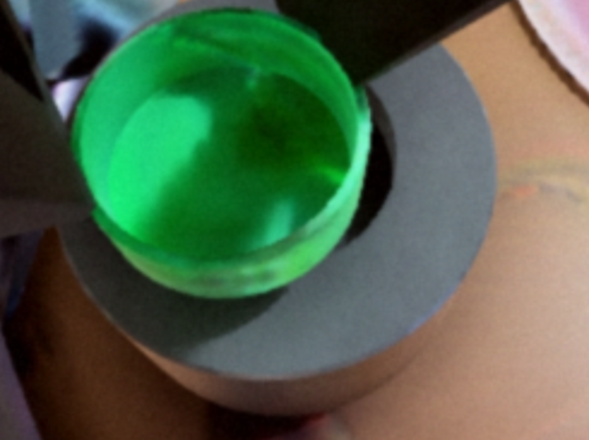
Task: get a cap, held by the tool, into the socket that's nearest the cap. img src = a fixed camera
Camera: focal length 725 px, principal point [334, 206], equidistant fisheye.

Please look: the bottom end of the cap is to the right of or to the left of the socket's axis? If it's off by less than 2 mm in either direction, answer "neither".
left
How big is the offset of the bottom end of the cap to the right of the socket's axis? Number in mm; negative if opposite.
-5.2
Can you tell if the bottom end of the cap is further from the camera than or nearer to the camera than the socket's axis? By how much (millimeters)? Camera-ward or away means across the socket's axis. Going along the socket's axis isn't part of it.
5.5 mm nearer
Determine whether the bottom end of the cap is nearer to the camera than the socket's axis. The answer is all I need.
yes
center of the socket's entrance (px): [269, 150]
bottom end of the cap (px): [228, 173]
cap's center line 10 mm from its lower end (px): [217, 127]
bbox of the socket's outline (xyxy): [145, 48, 396, 269]
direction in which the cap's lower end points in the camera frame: [-0.02, 0.41, 0.91]
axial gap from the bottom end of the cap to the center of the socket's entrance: 6.8 mm
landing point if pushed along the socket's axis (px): [236, 199]
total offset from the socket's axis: 7.6 mm
